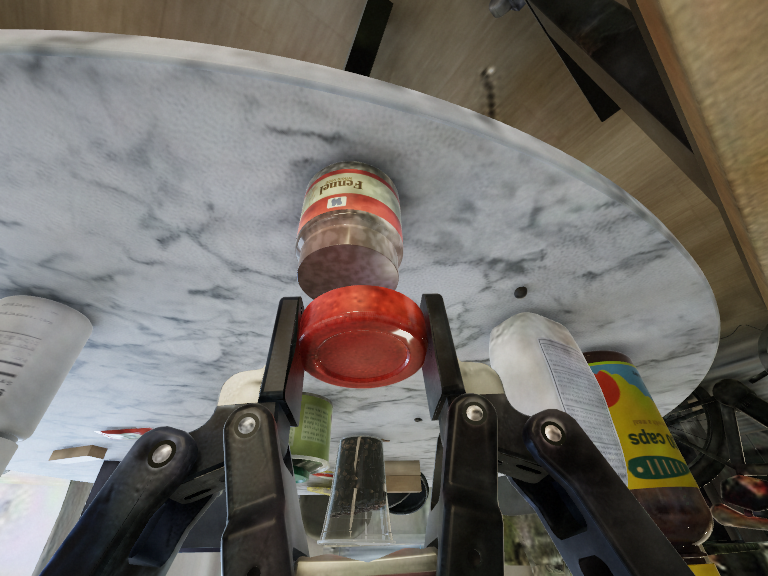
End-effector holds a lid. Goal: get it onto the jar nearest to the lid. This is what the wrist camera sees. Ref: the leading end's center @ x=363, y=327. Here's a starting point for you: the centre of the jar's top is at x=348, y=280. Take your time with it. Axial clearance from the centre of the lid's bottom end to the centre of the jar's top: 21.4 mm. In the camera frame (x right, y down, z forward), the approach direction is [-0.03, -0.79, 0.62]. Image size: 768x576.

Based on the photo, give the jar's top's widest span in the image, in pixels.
103 px
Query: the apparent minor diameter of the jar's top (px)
65 px
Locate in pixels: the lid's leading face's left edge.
x=300, y=326
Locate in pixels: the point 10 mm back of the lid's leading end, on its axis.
x=363, y=351
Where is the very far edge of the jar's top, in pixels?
x=348, y=309
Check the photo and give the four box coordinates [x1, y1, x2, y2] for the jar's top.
[296, 244, 398, 309]
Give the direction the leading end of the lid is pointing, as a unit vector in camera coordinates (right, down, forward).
[-0.04, -0.73, 0.69]
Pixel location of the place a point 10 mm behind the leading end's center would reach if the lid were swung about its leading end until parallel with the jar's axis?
x=363, y=352
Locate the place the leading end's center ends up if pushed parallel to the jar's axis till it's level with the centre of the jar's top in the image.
x=363, y=280
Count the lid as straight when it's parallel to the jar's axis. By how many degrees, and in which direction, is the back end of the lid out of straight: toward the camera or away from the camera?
5°, toward the camera
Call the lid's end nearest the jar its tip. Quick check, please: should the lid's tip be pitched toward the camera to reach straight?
Yes
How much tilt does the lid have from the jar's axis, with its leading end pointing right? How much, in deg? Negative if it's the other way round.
0
